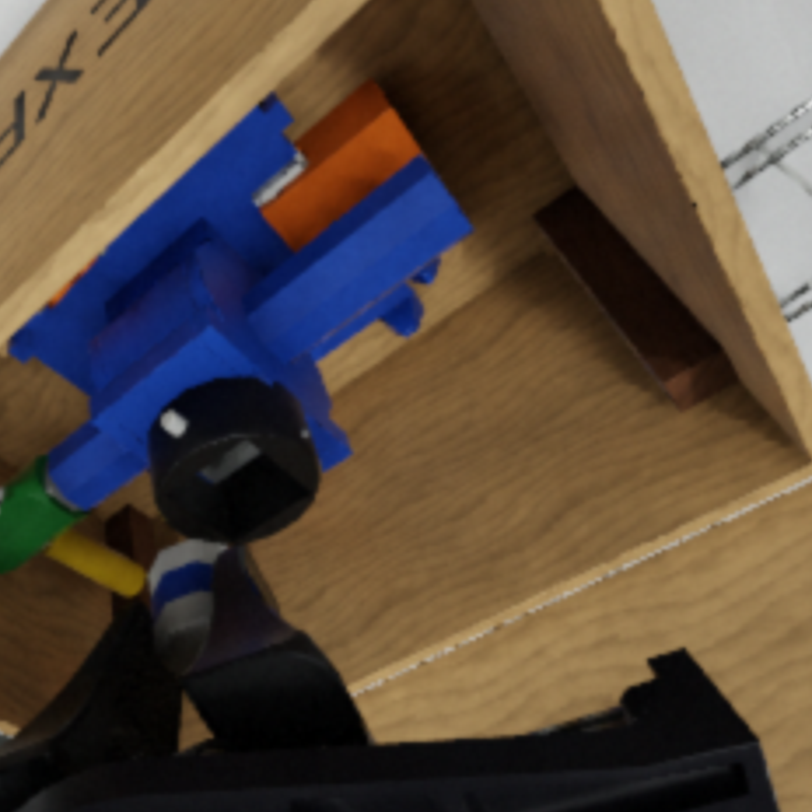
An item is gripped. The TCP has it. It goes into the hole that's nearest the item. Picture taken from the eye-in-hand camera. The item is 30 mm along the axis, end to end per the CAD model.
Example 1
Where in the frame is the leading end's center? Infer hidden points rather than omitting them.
(193, 565)

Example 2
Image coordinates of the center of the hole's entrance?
(239, 494)

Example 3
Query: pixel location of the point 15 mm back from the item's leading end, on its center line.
(199, 608)

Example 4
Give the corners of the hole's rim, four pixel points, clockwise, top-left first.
(164, 496), (246, 438), (313, 492), (232, 542)

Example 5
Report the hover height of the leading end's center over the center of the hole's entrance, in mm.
18

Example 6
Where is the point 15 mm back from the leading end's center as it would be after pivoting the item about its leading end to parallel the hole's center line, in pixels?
(201, 612)

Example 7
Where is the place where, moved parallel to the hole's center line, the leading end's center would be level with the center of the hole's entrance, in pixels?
(184, 514)

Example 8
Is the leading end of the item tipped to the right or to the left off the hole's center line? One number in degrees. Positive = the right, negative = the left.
1

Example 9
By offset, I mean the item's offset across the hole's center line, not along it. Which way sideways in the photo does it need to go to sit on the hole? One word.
right

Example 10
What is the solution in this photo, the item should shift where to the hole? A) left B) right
B

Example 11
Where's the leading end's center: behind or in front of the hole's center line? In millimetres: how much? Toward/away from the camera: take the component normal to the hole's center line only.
4 mm behind
